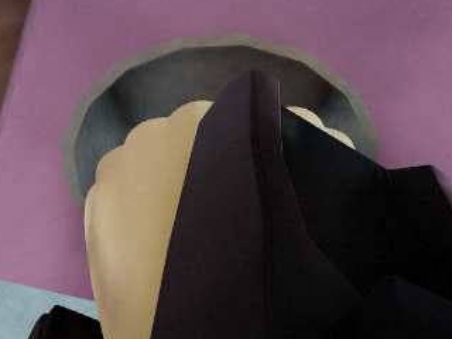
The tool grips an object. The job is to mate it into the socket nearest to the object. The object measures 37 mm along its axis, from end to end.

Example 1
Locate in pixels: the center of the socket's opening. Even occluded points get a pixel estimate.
[221, 168]

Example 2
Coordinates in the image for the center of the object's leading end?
[228, 203]

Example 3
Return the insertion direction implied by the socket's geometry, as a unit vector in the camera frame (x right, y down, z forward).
[-0.01, -0.62, 0.79]

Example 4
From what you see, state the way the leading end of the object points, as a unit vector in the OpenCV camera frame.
[-0.08, -0.65, 0.75]

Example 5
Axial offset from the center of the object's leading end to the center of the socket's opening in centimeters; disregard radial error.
0.2 cm

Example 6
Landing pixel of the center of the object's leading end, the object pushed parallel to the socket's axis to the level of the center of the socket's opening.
[228, 188]

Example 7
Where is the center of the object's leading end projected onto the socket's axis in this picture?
[221, 183]

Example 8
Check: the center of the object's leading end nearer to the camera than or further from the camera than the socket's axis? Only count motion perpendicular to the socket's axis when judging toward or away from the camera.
Further

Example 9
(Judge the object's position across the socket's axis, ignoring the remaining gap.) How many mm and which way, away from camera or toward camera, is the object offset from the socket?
3 mm away from the camera.

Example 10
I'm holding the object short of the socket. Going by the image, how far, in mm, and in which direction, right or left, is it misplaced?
1 mm, right

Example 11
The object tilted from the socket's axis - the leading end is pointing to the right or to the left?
Left

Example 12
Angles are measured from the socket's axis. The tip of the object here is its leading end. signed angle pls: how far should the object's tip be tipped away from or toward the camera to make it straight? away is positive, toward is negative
+3°

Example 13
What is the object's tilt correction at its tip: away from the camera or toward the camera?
The tip needs 3° away from the camera.

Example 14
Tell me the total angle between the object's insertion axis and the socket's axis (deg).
5°
